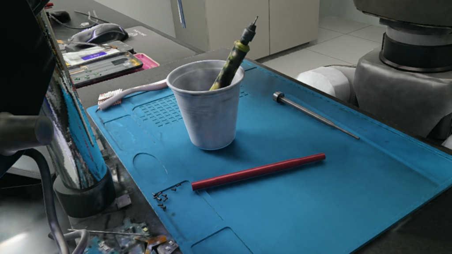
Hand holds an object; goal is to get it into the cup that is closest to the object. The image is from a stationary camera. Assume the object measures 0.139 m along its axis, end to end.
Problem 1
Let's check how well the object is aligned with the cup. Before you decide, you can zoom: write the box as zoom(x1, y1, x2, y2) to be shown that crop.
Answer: zoom(90, 0, 260, 170)
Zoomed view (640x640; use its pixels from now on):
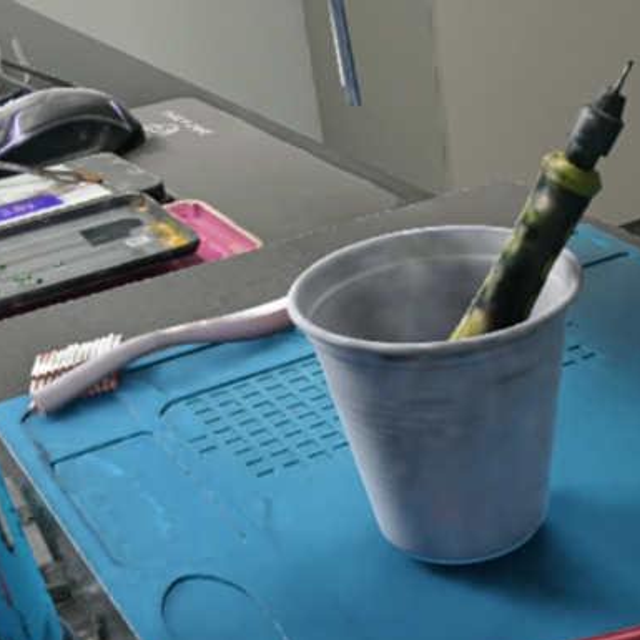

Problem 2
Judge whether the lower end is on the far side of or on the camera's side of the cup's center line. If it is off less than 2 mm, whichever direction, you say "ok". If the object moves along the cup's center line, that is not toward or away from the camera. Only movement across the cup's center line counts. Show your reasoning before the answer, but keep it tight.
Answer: Lower end at (353, 103), cup at (435, 280)
Gap along the axis ≈ 42.2 mm
Pushed straight in, it lands at (377, 280)
Its miss has a component of 6.3 px away from the camera
Scale that way ≈ 1.66 px/mm
Offset = 6.3 / 1.66 = 3.8 mm
Final answer: Far side

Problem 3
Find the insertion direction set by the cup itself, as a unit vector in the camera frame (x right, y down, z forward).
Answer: [0.08, 0.85, 0.52]
